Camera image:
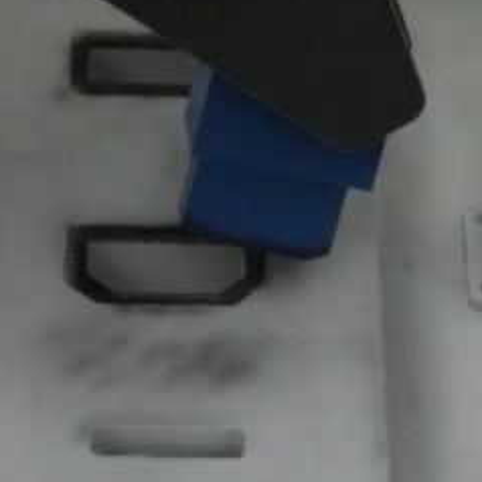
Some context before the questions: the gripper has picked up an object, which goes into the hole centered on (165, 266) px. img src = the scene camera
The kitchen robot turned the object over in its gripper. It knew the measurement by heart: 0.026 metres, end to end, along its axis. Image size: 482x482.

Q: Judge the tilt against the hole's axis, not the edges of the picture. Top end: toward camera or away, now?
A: away
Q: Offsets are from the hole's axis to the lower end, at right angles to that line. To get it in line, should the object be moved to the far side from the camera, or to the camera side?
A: To the far side from the camera, 3 mm.
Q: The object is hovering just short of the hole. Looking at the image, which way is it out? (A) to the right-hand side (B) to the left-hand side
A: A
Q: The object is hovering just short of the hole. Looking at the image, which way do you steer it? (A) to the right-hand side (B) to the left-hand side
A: B
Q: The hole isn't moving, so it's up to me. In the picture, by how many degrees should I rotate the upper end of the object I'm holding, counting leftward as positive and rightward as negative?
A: 12°
